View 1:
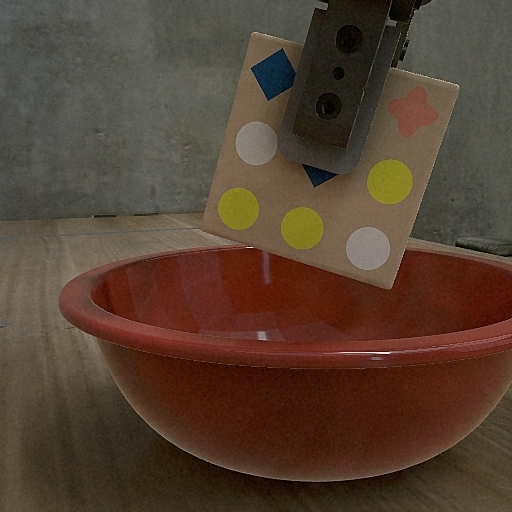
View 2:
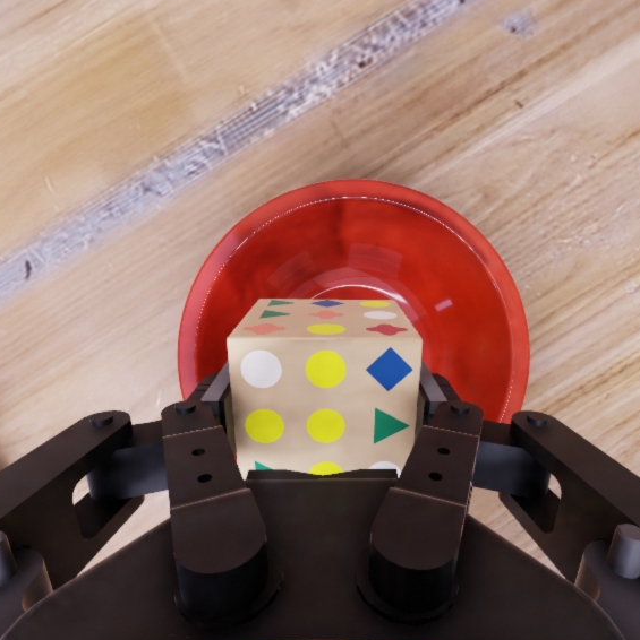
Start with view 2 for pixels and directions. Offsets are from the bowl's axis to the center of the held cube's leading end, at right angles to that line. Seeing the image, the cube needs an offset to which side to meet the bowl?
The right
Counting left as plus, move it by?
-13.1 mm
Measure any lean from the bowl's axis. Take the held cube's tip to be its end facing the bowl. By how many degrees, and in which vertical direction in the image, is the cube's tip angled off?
16° up
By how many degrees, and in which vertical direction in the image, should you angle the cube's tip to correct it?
16° down
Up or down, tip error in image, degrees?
Up 16°
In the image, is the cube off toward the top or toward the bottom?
Bottom
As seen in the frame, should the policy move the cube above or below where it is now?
Above
